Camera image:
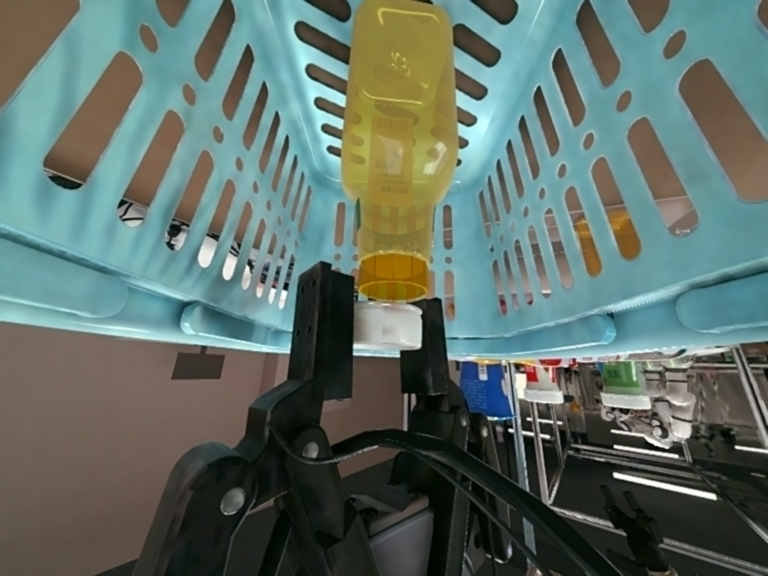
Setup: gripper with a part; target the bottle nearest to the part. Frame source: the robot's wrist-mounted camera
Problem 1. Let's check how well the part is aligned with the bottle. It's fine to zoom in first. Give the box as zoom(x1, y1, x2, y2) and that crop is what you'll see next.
zoom(240, 210, 430, 400)
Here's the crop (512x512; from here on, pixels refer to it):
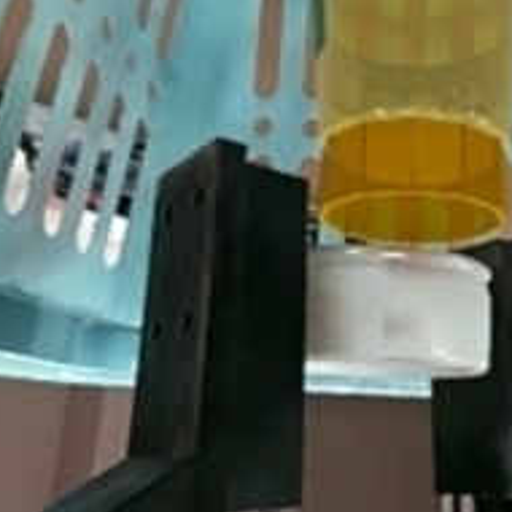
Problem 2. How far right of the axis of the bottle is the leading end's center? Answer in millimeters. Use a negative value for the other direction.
-6
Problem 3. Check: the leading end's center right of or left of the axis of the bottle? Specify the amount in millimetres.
6 mm left
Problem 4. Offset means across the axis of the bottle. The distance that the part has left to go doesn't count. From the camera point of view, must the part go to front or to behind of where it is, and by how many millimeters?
To front, 3 mm
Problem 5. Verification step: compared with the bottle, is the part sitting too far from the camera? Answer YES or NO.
YES
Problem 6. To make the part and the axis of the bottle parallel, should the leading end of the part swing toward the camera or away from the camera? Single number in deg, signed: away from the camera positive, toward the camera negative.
1
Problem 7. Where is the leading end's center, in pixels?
(376, 270)
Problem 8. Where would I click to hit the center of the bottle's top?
(412, 221)
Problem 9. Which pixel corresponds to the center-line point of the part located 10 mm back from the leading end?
(374, 328)
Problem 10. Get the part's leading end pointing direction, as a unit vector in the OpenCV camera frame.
[0.03, -0.96, 0.29]
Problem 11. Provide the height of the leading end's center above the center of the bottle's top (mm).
8
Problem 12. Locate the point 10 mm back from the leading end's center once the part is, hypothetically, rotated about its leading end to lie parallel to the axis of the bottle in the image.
(374, 328)
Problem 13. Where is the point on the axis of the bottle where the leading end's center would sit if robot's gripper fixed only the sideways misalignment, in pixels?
(411, 268)
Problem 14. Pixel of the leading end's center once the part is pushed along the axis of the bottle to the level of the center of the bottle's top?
(378, 225)
